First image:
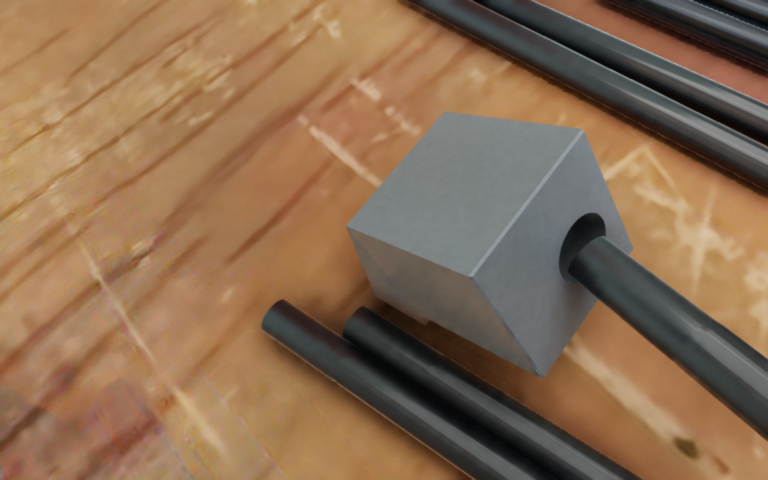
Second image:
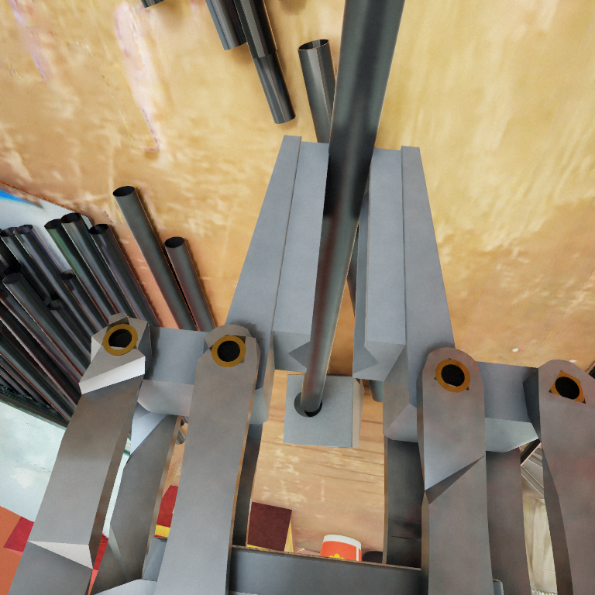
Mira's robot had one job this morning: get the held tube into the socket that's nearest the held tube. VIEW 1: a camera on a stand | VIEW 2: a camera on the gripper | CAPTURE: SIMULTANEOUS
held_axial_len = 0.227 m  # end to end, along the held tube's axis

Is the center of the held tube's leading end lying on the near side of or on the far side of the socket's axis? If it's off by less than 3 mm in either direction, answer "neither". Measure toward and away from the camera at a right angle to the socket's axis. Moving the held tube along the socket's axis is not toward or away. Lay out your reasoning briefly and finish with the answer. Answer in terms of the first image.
The first image: leading end at (586, 256), socket at (583, 248)
The second image: leading end at (310, 403), socket at (307, 403)
Let g be the gap along the axis, d the offset away from the first image's camera, and s the offset downward in the first image
s ≈ 1.4 mm
In the first image it looks 1.3 mm out along the axis: 0.85 g + 0.53 d = 1.3
In the second image it looks -0.3 mm across the axis (down is positive): -0.69 d - 0.73 s = -0.3
Solving: g = 2.2 mm, d = -1.0 mm
Answer: neither

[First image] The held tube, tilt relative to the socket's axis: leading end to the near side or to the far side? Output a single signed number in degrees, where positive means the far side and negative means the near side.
-10

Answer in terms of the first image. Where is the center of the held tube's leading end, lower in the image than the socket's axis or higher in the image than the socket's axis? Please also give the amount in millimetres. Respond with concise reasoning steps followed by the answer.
Leading end at (586, 256), socket at (583, 248)
Gap along the axis ≈ 2.2 mm
Pushed straight in, it lands at (578, 253)
Its miss has a component of 6.3 px toward the bottom of the picture
Scale that way ≈ 4.43 px/mm
Offset = 6.3 / 4.43 = 1.4 mm
Answer: 1.4 mm lower

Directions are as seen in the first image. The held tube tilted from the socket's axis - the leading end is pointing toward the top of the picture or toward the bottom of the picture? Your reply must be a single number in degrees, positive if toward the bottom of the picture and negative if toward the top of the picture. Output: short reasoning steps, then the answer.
Leading end at (586, 256)
30 mm back along its center line: (703, 348)
If it were straight, that would be at (724, 299)
The difference has a component of 55.0 px toward the bottom of the picture
At about 5.25 px/mm, that's 55.0 / 5.25 = 10.5 mm
Its back end leans asin(10.5 / 30) = 20° that way, so its leading end points toward the top of the picture
Answer: -20
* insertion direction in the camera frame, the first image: [-0.60, -0.25, 0.76]
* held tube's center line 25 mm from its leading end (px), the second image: (312, 386)
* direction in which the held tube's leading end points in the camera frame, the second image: [-0.03, 0.58, 0.81]
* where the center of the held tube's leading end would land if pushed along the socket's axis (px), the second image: (310, 404)

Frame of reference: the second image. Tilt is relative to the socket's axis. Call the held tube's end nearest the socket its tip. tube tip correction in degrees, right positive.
14

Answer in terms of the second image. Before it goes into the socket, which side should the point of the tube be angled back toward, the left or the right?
It should be angled back toward the right.
